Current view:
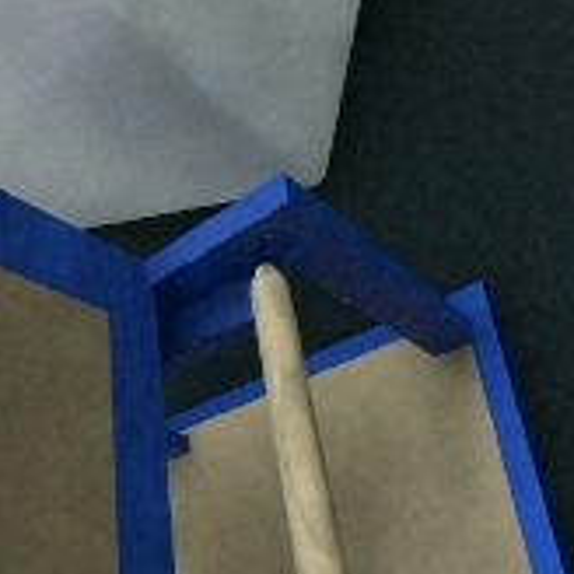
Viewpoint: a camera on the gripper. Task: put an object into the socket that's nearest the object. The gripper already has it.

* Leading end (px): (265, 268)
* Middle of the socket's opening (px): (279, 246)
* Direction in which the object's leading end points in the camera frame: [-0.10, -0.83, 0.55]
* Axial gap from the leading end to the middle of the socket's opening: 3.2 mm
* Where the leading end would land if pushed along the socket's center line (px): (263, 256)
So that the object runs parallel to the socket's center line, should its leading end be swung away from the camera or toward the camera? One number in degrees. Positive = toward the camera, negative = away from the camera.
+11.6
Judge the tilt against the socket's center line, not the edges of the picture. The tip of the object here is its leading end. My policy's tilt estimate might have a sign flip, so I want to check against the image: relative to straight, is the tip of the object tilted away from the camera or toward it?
The tip is tilted away from the camera.
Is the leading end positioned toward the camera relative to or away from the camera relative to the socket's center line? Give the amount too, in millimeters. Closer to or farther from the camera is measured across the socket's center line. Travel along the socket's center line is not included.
Away, 2.8 mm
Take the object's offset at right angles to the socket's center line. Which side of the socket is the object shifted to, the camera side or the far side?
The far side, 2.8 mm.
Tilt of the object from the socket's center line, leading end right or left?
Left
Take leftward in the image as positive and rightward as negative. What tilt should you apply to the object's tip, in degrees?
-1.6°
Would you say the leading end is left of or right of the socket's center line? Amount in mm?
Left, 3.8 mm
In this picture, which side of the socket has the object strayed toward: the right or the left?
It has strayed toward the left.
